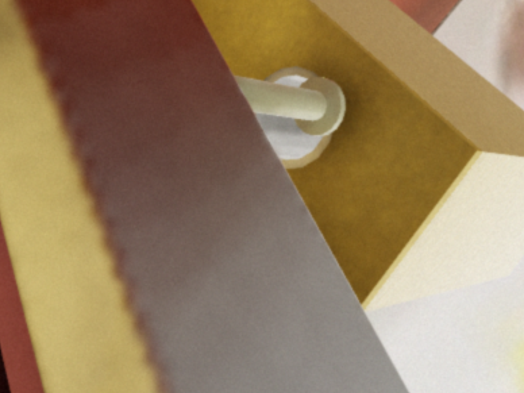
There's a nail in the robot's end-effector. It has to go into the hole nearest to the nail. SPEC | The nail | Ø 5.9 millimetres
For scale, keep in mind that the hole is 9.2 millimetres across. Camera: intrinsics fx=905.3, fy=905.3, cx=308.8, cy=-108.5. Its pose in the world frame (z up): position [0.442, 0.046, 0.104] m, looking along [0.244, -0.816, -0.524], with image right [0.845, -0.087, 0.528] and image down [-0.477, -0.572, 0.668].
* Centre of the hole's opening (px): (290, 116)
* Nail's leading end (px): (320, 106)
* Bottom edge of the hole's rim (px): (284, 159)
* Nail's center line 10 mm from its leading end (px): (266, 97)
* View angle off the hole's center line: 30°
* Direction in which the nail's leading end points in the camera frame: [0.52, 0.28, 0.81]
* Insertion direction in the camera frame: [0.47, 0.28, 0.83]
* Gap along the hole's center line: 6 mm
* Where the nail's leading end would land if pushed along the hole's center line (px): (346, 111)
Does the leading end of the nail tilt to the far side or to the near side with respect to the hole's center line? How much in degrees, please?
3° to the near side
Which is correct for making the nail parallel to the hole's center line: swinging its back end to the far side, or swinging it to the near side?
Near side
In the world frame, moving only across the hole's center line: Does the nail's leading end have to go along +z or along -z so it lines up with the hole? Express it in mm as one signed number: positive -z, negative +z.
+4
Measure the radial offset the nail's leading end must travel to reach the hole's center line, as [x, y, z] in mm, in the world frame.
[-5.1, -2.7, -3.9]
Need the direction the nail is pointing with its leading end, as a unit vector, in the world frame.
[0.51, -0.86, 0.04]
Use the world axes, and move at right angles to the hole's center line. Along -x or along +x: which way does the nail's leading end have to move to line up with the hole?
-x
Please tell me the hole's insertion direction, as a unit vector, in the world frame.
[0.47, -0.88, 0.00]
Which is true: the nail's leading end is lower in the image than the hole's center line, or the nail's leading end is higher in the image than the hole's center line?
Higher
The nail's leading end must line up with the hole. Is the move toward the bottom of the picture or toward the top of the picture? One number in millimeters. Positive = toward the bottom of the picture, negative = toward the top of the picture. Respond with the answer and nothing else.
+2
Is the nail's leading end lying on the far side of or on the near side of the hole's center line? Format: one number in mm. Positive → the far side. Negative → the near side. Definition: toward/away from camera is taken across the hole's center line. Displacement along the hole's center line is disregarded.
-7
